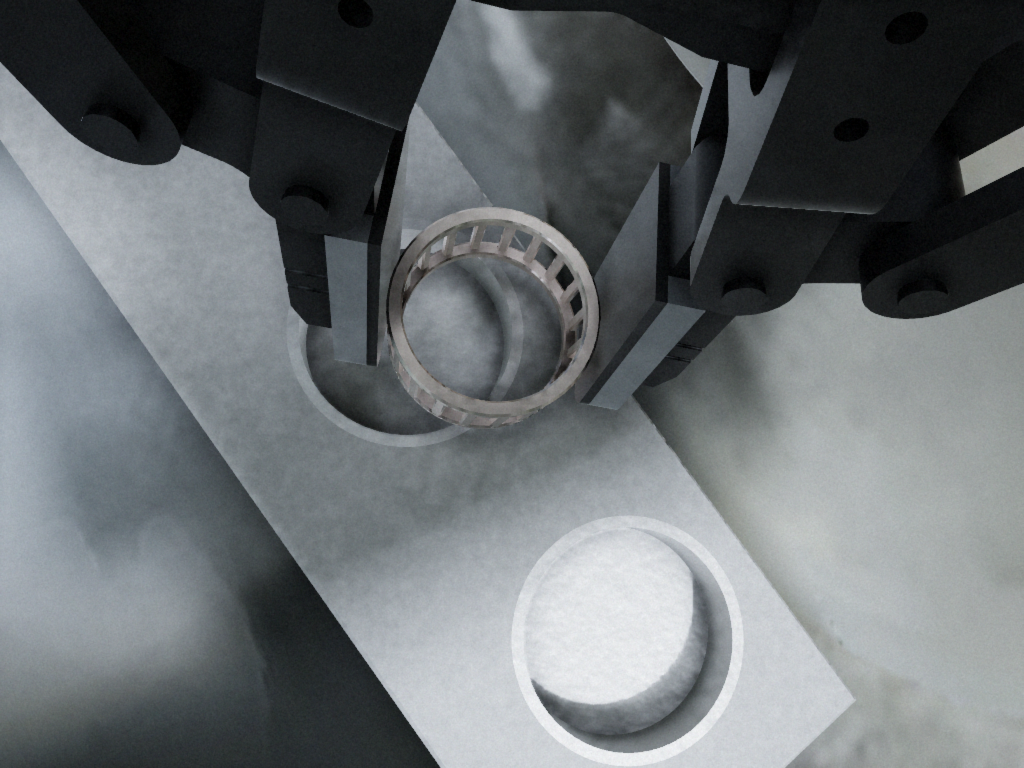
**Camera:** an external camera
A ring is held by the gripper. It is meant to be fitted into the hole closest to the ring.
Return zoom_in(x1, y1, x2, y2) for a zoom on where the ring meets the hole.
zoom_in(240, 70, 760, 590)
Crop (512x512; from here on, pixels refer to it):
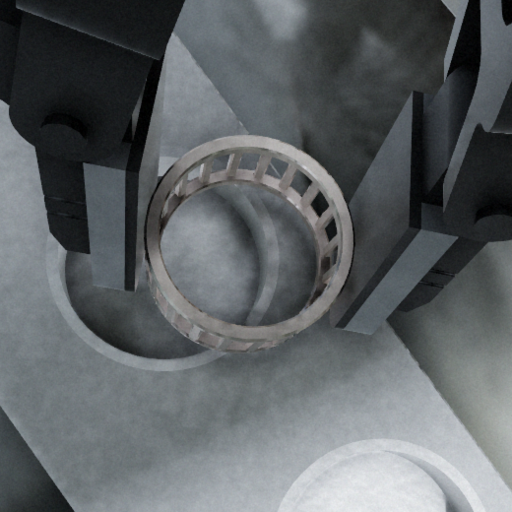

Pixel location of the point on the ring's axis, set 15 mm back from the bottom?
(249, 240)

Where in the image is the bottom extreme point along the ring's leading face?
(238, 353)

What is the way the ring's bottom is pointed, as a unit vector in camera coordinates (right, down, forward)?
[-0.16, 0.16, 0.97]

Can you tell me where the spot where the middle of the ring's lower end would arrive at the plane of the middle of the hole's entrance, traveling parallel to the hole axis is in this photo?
(236, 266)

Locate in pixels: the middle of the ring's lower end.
(238, 261)

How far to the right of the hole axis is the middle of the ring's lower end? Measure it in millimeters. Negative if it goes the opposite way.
13.1

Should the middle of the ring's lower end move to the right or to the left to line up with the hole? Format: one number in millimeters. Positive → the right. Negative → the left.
-13.1

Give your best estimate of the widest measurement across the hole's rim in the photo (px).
210 px

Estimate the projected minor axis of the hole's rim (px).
201 px

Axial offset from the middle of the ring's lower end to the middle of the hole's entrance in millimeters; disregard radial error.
Hard to tell when looking along the axis: roughly 0 to 15 mm. A look from the side would help.

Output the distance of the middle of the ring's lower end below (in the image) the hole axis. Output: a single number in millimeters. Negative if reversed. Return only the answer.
1.5

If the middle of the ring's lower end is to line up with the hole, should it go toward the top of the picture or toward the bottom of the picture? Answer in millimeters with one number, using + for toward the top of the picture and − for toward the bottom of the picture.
1.5

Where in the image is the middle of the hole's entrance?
(165, 255)

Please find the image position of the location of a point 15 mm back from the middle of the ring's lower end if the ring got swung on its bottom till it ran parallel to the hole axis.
(249, 239)
